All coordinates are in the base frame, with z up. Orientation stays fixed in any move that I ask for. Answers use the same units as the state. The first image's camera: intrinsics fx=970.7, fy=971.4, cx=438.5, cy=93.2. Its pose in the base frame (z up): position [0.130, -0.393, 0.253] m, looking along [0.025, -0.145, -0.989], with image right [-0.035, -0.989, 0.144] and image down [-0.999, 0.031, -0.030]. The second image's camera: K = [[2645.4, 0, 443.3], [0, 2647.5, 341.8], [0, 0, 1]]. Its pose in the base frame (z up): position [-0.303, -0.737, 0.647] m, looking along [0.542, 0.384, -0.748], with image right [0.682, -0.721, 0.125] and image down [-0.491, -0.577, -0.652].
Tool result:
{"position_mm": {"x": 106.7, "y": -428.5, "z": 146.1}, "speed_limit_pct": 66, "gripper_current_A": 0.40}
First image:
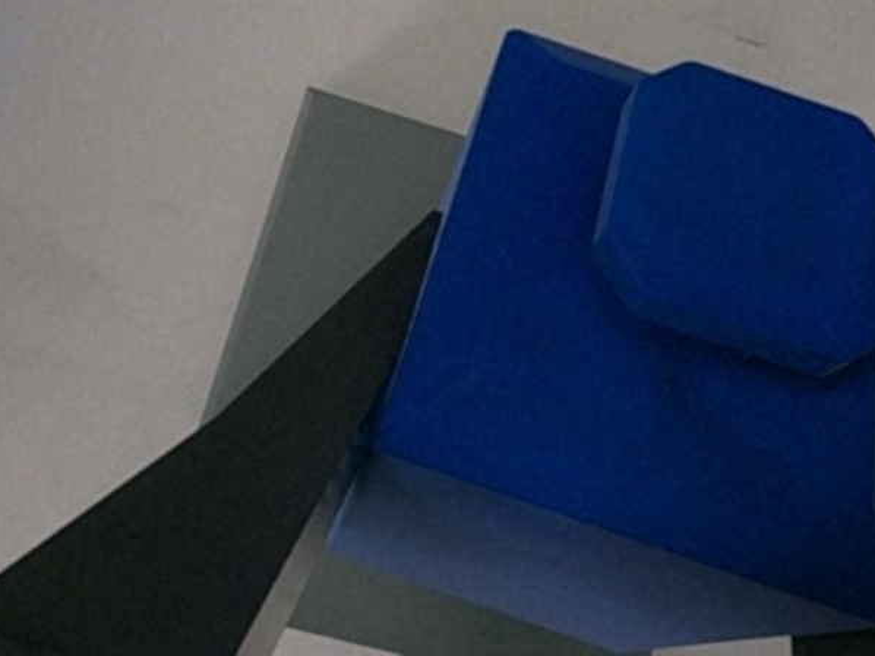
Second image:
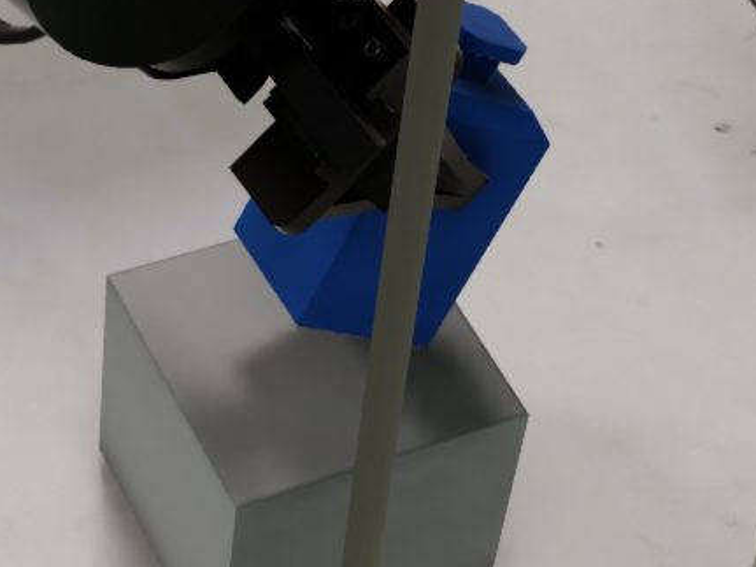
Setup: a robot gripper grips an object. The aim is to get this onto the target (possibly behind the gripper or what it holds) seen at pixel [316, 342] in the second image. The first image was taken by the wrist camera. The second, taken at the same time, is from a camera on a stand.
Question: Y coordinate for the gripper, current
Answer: -428.5 mm
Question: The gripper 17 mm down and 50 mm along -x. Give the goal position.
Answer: {"x": 56.7, "y": -428.5, "z": 129.1}
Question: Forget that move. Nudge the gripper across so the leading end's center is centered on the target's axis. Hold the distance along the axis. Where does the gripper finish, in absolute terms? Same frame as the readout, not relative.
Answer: {"x": 105.9, "y": -426.9, "z": 146.1}
